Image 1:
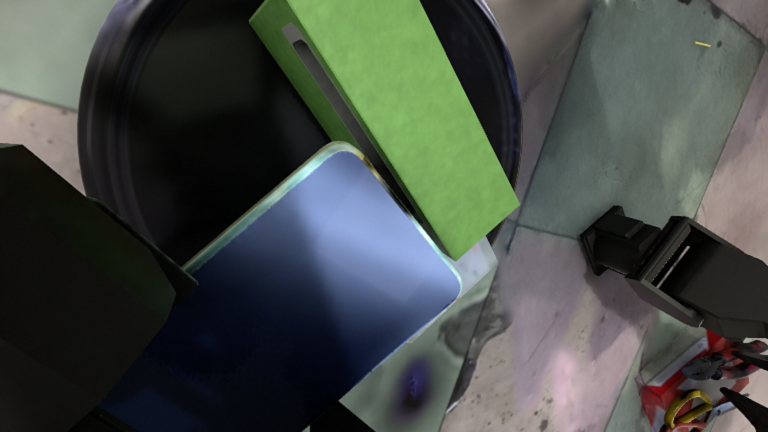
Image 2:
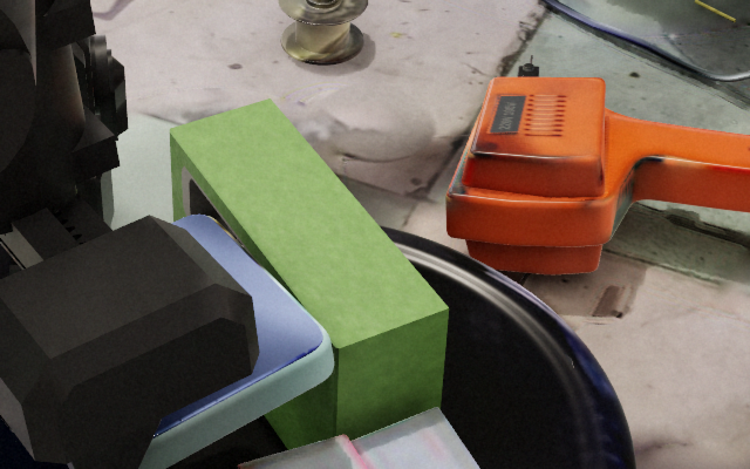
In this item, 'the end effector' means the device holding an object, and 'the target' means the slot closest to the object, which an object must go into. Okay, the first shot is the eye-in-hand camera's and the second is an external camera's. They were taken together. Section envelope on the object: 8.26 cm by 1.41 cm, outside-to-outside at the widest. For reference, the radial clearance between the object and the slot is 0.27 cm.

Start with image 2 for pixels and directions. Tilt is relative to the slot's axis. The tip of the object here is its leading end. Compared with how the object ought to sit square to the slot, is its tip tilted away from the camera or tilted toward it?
Toward it

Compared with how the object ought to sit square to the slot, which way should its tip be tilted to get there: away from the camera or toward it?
Away from the camera

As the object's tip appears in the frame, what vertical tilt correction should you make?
Tip tilted down

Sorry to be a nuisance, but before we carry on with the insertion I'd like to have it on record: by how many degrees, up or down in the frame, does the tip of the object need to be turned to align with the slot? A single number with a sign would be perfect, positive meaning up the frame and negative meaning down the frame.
-8°

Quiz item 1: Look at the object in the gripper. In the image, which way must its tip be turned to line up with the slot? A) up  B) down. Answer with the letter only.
B

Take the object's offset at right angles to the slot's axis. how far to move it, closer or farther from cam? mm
farther, 34 mm

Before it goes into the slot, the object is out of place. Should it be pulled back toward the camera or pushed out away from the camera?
Pushed out

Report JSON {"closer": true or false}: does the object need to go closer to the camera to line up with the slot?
{"closer": false}

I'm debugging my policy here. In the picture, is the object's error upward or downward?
Downward

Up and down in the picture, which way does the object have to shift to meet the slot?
Up
